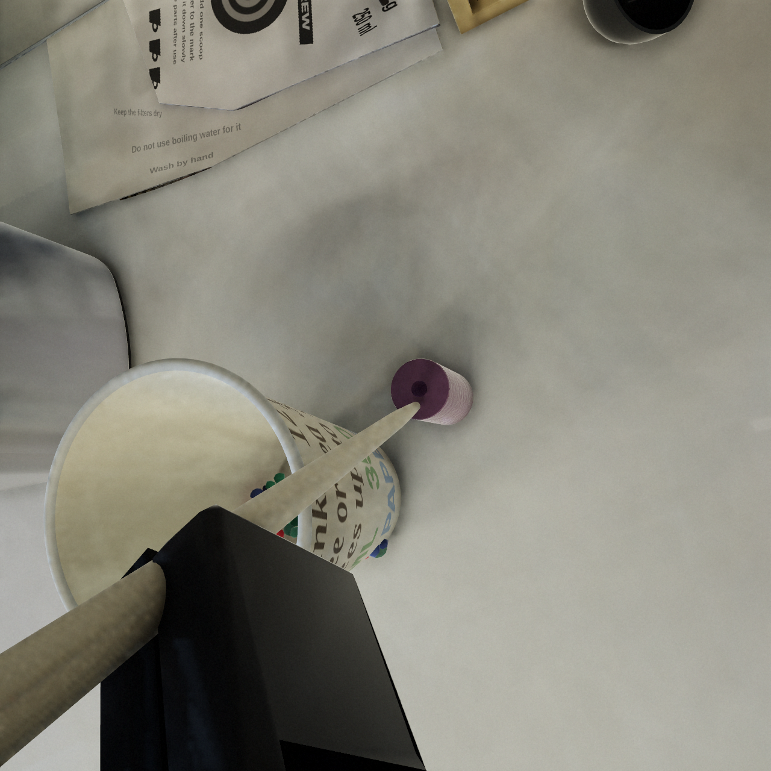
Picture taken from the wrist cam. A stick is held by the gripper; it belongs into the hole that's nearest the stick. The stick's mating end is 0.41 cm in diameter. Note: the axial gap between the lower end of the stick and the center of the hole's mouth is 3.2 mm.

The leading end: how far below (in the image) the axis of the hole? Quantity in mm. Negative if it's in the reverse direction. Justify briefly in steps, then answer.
Leading end at x=415, y=406, hole at x=419, y=388
Gap along the axis ≈ 3.2 mm
Pushed straight in, it lands at x=418, y=406
Its miss has a component of 17.4 px down in the image
Scale that way ≈ 2.74 px/mm
Offset = 17.4 / 2.74 = 6.4 mm
So: +6.4
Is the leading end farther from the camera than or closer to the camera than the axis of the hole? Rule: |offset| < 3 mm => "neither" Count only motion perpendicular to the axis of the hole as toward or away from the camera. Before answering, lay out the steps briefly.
Leading end at x=415, y=406, hole at x=419, y=388
Gap along the axis ≈ 3.2 mm
Pushed straight in, it lands at x=418, y=406
Its miss has a component of 4.5 px closer to the camera
Scale that way ≈ 2.6 px/mm
Offset = 4.5 / 2.6 = 1.7 mm
So: neither
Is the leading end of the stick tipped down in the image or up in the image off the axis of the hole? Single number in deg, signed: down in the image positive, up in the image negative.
-6
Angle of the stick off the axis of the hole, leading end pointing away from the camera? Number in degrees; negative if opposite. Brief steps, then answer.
Leading end at x=415, y=406
50 mm back along its center line: x=394, y=421
If it were straight, that would be at x=361, y=392
The difference has a component of 37.8 px closer to the camera
At about 3.27 px/mm, that's 37.8 / 3.27 = 11.6 mm
Its back end leans asin(11.6 / 50) = 13° that way, so its leading end points farther from the camera
So: +13
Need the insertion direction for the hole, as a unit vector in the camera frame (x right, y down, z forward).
[0.36, 0.11, 0.93]
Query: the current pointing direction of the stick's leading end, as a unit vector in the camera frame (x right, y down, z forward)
[0.17, -0.06, 0.98]
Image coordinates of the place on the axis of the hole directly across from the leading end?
x=416, y=387
